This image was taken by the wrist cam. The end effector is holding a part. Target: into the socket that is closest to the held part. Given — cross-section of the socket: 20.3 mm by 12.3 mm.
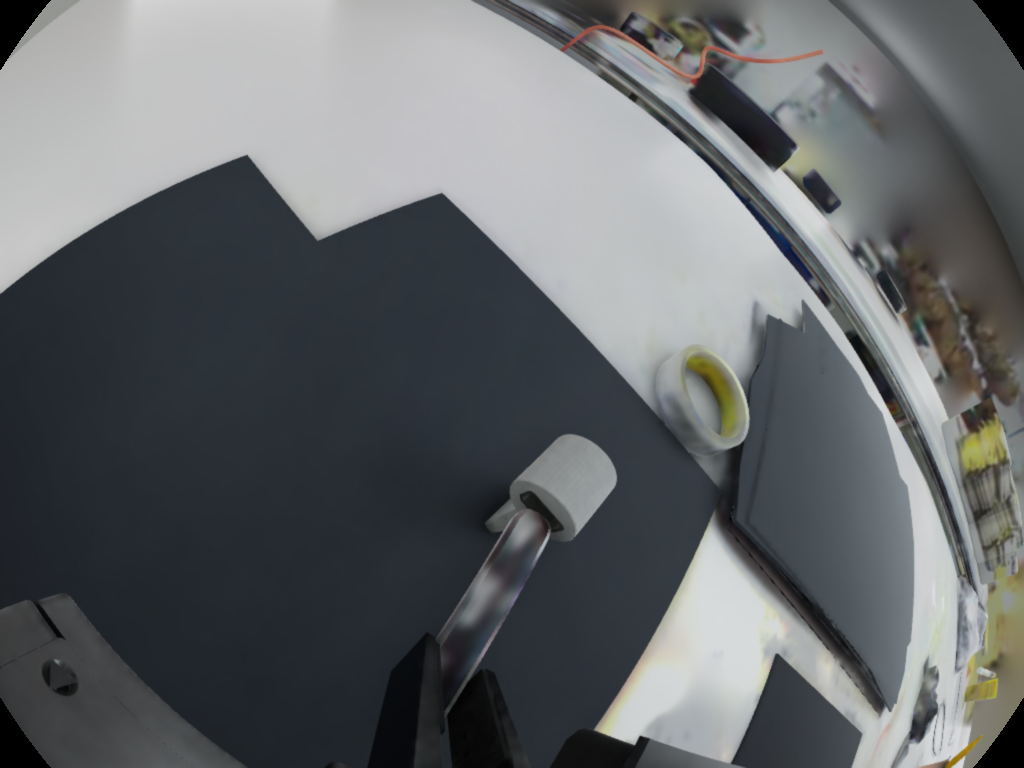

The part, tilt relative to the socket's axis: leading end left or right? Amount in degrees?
left, 13°
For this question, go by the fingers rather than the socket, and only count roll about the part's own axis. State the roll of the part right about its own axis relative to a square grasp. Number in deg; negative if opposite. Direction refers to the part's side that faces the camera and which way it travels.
-8
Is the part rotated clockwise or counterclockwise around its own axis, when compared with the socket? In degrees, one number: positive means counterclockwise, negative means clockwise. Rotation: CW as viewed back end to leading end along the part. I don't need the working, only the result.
+9
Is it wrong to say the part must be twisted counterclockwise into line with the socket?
Yes
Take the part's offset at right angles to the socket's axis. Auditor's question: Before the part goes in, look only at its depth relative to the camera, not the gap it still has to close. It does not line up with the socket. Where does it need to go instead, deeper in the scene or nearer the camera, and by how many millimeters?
Nearer the camera, 3.1 mm
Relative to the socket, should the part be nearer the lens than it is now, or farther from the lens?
Nearer
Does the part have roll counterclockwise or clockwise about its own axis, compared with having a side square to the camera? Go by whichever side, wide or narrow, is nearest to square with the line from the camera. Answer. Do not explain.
clockwise
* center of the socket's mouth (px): (541, 512)
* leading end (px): (537, 515)
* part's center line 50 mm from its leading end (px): (482, 610)
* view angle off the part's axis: 63°
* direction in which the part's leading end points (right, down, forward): [0.46, -0.60, 0.65]
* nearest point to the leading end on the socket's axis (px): (539, 513)
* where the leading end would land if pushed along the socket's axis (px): (538, 514)
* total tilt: 13°
